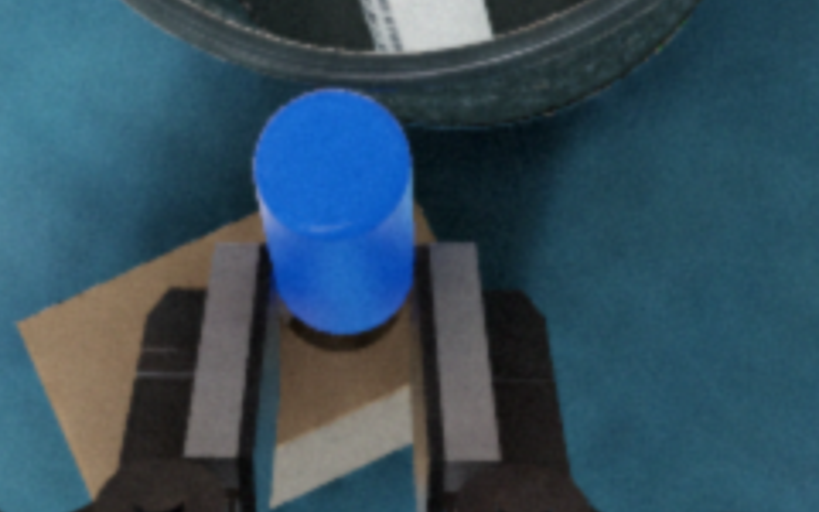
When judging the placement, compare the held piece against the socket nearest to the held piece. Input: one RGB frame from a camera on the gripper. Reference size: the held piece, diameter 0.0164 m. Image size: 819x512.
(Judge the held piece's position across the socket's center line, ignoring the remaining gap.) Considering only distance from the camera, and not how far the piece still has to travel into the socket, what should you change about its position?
Move it farther from the camera
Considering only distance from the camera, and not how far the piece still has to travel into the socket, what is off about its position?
It is too close to the camera
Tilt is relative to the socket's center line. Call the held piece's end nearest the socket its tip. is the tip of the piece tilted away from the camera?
yes
